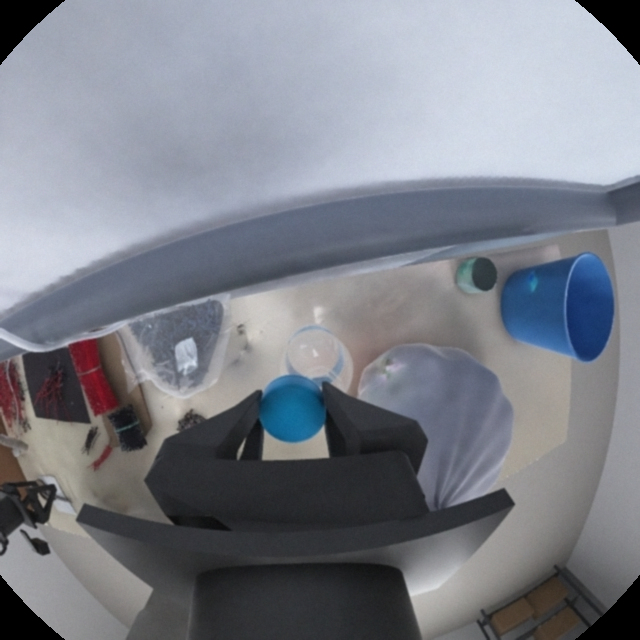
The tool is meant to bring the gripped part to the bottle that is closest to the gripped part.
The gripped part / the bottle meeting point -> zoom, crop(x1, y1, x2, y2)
crop(220, 340, 360, 480)
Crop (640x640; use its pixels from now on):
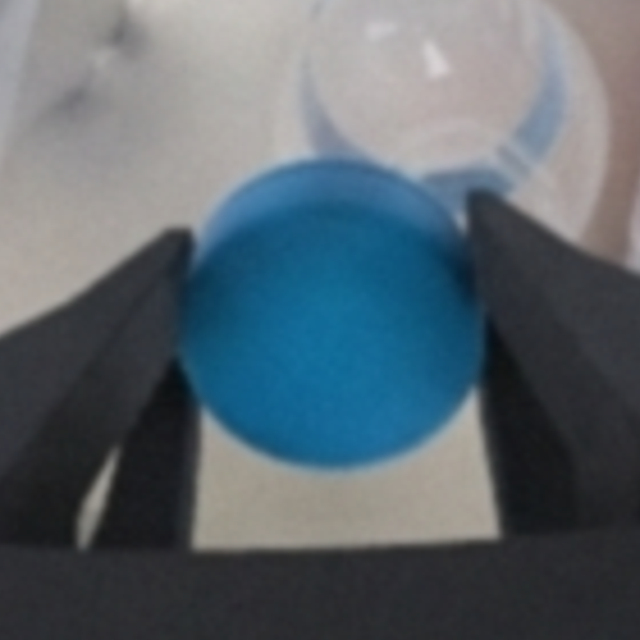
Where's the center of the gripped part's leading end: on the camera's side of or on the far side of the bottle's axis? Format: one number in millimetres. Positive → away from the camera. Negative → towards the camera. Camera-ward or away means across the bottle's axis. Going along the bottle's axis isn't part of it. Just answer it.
-7
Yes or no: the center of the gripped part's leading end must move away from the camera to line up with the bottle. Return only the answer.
Yes
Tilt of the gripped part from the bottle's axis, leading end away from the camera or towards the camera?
Towards
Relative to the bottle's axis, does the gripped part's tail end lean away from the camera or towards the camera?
Away
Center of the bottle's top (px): (464, 248)
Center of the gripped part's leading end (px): (333, 290)
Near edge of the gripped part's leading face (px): (324, 155)
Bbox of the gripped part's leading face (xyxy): [190, 156, 477, 411]
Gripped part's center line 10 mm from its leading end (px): (331, 330)
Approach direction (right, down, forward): [-0.06, -0.06, 1.00]
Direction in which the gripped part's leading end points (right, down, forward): [-0.06, -0.16, 0.99]
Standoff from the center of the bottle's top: 34 mm
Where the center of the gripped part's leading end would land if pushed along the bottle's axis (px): (342, 206)
